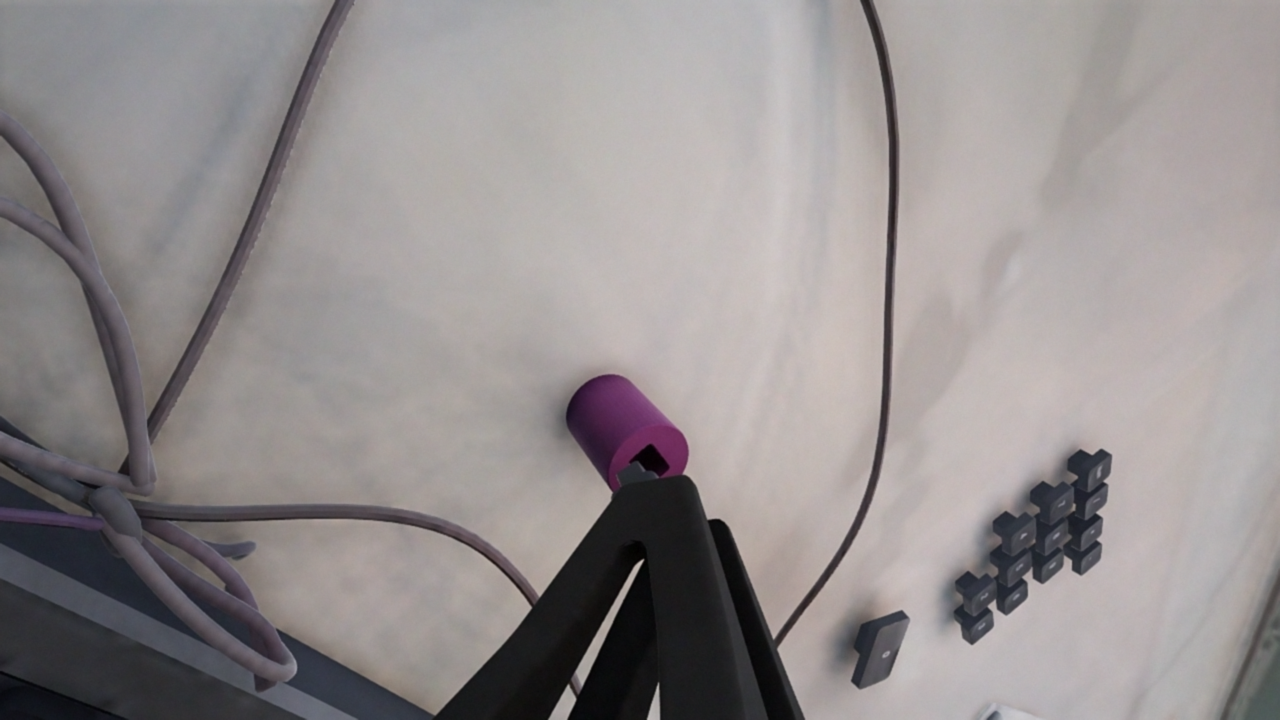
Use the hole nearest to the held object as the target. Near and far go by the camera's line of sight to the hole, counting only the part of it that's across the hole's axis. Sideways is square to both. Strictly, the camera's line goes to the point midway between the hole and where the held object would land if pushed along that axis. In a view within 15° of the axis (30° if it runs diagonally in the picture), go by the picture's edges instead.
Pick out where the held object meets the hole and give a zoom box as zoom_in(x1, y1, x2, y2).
zoom_in(530, 390, 680, 540)
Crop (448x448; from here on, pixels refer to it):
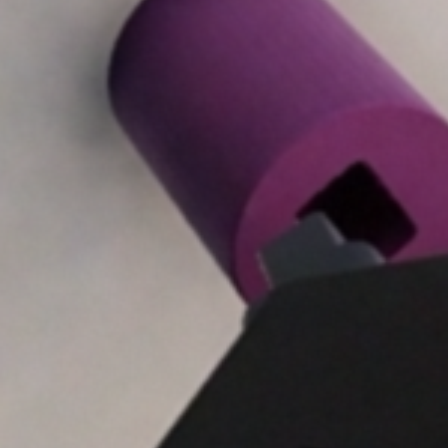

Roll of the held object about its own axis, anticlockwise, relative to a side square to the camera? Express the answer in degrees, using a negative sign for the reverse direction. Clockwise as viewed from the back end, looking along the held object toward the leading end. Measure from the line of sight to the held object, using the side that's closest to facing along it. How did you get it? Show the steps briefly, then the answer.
Across its leading end, its midline runs from (283, 286) to (347, 242)
Square to the camera, that would run from (280, 281) to (350, 247)
So it's rolled about 12° anticlockwise
So: 12

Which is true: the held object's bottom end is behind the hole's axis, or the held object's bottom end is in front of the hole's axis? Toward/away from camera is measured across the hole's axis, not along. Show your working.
Leading end at (315, 264), hole at (357, 223)
Gap along the axis ≈ 4.9 mm
Pushed straight in, it lands at (286, 227)
Its miss has a component of 42.8 px toward the viewer
Scale that way ≈ 10.06 px/mm
Offset = 42.8 / 10.06 = 4.3 mm
So: in front

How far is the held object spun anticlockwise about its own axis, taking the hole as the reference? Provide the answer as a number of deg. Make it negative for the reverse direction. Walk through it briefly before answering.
Across its leading end, its midline runs from (283, 286) to (347, 242)
Matched to the hole, that would run from (283, 286) to (347, 243)
So it's rolled about 1° anticlockwise
So: 1

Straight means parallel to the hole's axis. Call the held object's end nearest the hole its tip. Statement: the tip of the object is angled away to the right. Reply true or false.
true

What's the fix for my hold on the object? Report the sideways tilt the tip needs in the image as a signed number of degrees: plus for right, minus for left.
-9°
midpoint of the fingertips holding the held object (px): (440, 341)
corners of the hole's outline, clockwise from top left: (291, 215), (362, 155), (421, 232), (353, 290)
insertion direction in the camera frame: [-0.44, -0.40, 0.81]
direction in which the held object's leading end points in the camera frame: [-0.31, -0.49, 0.81]
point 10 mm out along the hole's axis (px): (422, 299)
